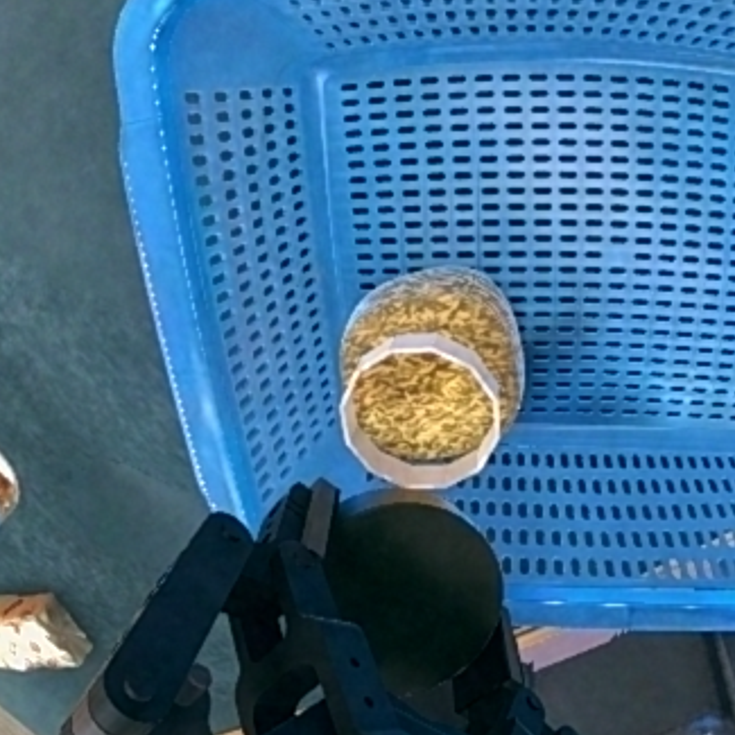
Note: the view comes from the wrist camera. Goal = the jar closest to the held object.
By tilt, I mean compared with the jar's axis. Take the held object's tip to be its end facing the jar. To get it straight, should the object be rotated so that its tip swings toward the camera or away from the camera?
Toward the camera

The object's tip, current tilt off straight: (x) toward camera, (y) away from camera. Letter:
y

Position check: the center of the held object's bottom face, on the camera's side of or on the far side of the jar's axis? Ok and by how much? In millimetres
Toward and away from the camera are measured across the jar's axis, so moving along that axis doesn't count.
Far side, 30.3 mm

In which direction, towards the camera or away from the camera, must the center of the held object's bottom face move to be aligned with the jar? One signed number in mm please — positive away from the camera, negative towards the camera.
-30.3

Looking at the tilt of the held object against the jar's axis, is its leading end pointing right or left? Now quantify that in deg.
Left, 16 degrees

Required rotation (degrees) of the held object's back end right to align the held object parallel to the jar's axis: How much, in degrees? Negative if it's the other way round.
-16

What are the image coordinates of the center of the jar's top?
[418, 422]

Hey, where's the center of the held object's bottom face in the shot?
[389, 583]

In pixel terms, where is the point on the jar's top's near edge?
[436, 349]

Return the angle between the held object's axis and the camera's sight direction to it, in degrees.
27 degrees

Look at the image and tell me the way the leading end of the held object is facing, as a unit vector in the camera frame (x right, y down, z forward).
[-0.18, -0.26, 0.95]

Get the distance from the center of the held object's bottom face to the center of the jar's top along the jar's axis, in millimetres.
50.9 mm

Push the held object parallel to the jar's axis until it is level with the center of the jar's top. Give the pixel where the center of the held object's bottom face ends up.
[411, 492]

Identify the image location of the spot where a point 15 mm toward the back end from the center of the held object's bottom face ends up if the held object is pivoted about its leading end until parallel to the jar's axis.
[380, 617]

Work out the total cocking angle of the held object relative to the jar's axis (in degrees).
27 degrees
